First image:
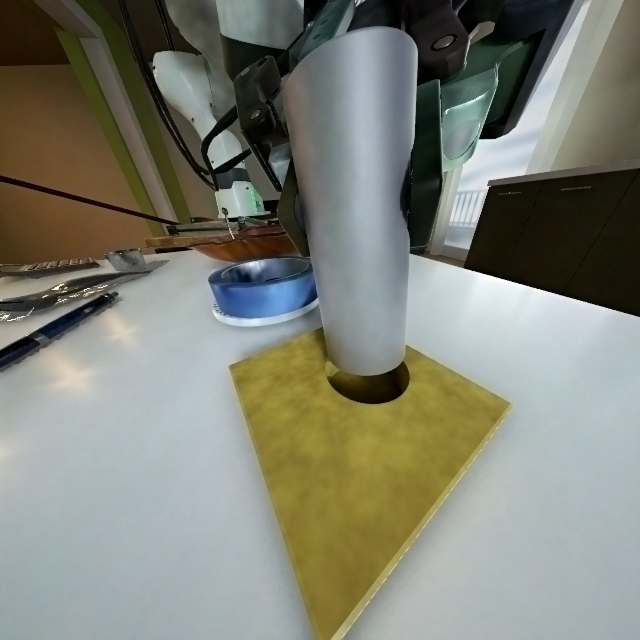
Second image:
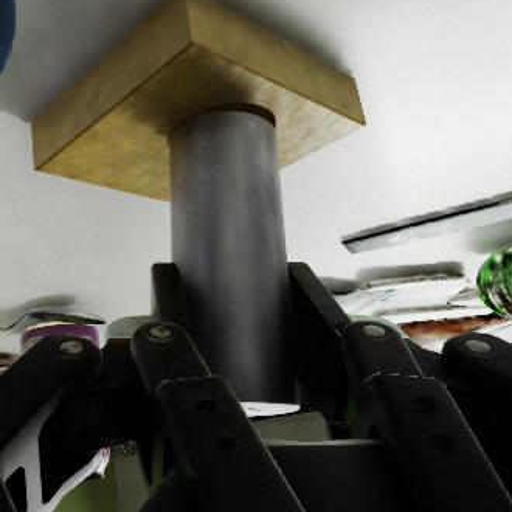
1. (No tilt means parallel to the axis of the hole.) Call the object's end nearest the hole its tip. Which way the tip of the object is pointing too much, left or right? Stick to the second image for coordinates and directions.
It points too much to the right.

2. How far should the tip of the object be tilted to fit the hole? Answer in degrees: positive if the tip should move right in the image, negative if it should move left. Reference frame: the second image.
-6°

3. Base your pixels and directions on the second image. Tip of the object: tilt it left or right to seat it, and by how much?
Left by 6°

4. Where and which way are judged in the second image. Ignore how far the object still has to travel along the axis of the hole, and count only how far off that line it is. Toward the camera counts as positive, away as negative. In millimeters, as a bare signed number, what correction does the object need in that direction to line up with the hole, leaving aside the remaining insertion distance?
-5.3

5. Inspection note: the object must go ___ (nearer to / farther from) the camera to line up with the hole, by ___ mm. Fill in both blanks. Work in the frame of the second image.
Farther from, 5.3 mm

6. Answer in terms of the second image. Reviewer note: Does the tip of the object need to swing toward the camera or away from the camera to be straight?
The tip needs to swing 4° toward the camera.

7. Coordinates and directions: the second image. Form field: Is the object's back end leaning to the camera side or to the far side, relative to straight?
The back end leans 4° to the camera side.

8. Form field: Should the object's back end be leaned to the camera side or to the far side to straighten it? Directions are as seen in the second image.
The back end should be leaned 4° to the far side.
